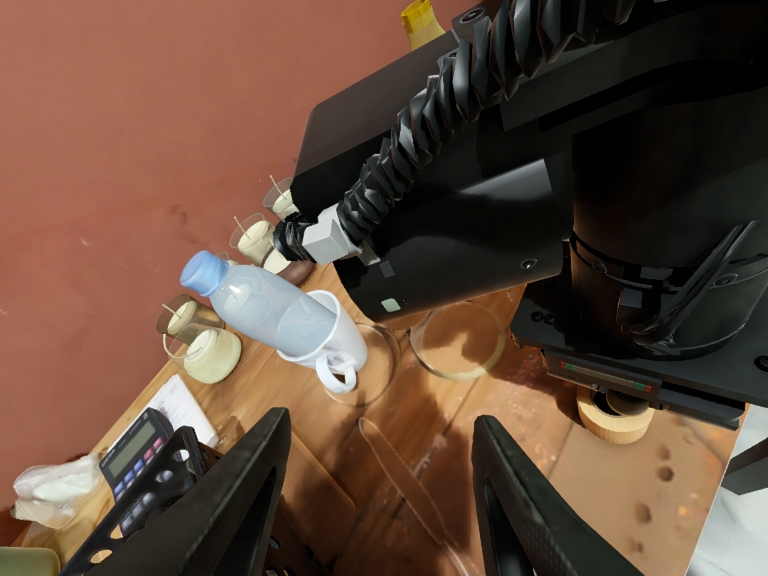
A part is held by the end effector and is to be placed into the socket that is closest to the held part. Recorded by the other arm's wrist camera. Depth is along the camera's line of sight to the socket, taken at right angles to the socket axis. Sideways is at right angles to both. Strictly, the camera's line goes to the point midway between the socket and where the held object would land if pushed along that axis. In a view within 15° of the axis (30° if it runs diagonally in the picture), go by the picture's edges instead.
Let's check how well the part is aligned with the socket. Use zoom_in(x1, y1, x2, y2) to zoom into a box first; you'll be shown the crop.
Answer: zoom_in(560, 340, 700, 480)
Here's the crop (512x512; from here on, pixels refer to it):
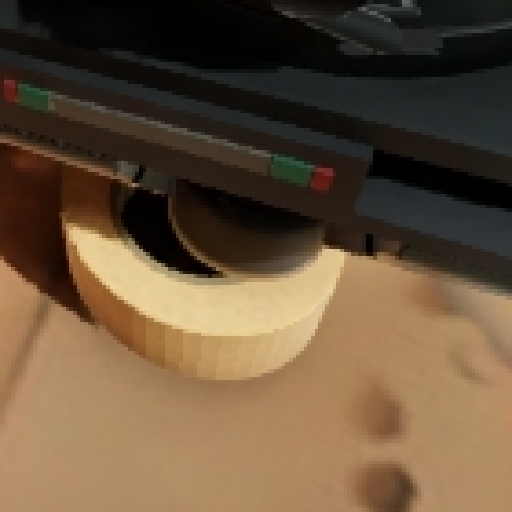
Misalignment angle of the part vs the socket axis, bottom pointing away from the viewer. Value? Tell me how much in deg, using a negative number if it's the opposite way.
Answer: -8
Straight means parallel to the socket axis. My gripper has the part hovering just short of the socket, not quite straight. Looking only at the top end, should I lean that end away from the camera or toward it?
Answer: Toward the camera.
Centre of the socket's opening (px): x=194, y=211
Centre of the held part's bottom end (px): x=244, y=220
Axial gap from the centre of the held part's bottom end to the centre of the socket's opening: 3 mm
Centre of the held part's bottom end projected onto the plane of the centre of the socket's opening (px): x=243, y=224
